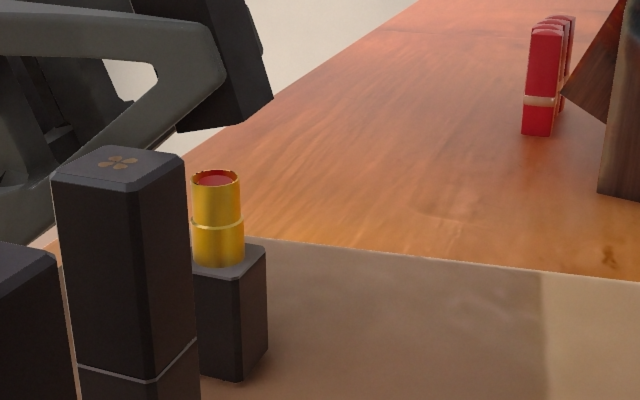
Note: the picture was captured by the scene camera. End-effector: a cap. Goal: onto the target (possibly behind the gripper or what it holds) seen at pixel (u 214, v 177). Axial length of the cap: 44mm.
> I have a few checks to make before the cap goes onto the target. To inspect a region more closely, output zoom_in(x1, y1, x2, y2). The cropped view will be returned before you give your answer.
zoom_in(50, 0, 340, 290)
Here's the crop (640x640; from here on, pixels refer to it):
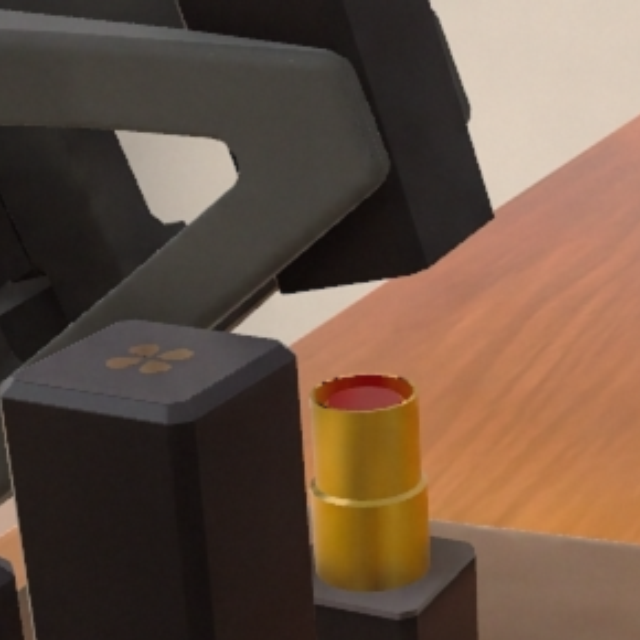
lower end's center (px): [388, 253]
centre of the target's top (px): [364, 392]
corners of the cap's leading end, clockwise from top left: [271, 296], [359, 236], [501, 212], [421, 274]
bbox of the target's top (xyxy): [310, 373, 417, 411]
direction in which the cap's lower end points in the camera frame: [0.27, 0.90, 0.36]

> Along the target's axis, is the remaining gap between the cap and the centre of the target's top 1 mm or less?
no
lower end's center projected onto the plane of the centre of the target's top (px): [394, 390]
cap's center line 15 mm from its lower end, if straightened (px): [382, 127]

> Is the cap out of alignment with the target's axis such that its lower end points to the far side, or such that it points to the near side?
near side

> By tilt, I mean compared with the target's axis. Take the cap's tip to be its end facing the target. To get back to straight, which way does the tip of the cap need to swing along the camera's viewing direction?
Away from the camera

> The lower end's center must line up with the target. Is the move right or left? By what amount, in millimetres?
3.7 mm left

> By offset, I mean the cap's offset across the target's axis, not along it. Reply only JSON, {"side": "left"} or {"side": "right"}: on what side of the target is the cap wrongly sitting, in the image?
{"side": "right"}
